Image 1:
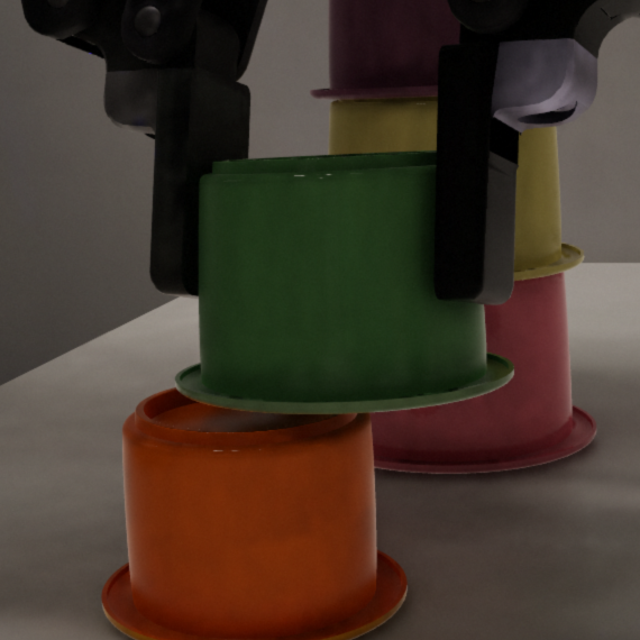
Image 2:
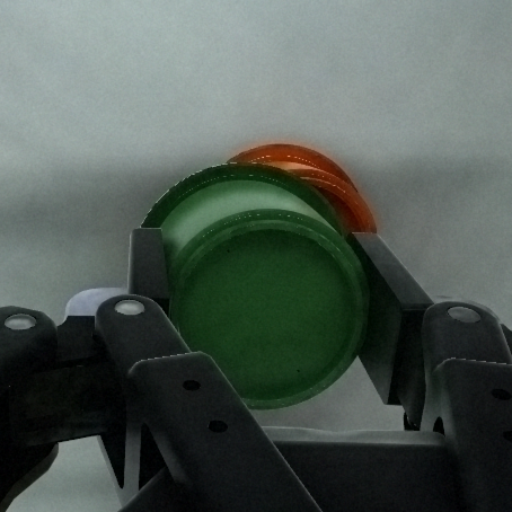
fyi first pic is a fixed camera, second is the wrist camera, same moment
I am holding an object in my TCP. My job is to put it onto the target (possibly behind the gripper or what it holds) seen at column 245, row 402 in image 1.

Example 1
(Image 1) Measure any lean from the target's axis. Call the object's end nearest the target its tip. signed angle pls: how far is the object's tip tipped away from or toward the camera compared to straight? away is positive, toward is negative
-3°
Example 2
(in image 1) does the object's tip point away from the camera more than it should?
no
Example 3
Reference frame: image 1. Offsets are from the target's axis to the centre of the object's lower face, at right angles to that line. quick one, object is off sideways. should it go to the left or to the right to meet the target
to the left
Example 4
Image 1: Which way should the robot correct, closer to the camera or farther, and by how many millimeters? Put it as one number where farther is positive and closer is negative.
+2.1 mm
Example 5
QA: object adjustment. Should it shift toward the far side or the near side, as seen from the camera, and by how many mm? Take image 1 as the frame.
Far side, 2.1 mm
